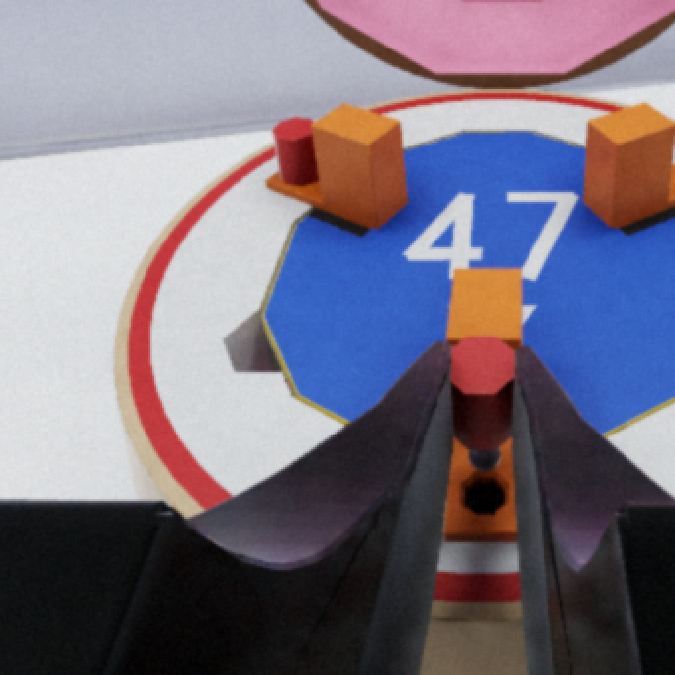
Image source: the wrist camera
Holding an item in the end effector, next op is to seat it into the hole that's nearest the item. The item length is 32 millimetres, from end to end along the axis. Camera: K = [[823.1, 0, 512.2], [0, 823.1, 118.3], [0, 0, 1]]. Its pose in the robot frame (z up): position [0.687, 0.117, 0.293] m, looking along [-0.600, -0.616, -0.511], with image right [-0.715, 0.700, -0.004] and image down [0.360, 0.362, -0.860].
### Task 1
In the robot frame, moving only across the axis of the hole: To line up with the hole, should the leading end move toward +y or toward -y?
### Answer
+y
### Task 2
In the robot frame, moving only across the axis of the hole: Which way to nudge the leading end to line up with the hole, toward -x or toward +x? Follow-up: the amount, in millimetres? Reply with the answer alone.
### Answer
+x, 3.2 mm
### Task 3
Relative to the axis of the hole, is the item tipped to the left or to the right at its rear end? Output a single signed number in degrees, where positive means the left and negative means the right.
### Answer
0
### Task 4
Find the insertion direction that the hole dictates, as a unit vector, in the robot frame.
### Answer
[0.00, 0.00, -1.00]
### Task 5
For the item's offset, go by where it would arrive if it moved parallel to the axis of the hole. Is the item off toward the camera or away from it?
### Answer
away
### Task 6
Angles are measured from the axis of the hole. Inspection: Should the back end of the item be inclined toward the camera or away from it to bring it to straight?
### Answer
The back end should be inclined 6° away from the camera.
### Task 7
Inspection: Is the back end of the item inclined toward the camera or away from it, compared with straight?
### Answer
The back end is inclined 6° toward the camera.
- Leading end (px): [485, 467]
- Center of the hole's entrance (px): [484, 493]
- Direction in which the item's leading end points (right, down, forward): [0.00, 0.81, 0.59]
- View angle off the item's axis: 31 degrees
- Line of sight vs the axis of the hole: 35 degrees
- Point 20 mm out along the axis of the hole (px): [481, 421]
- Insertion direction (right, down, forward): [0.00, 0.86, 0.51]
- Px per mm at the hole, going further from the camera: 4.8
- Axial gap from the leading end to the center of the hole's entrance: 1.4 mm
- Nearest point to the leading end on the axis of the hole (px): [483, 488]
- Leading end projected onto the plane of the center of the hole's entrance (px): [485, 471]
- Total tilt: 6 degrees
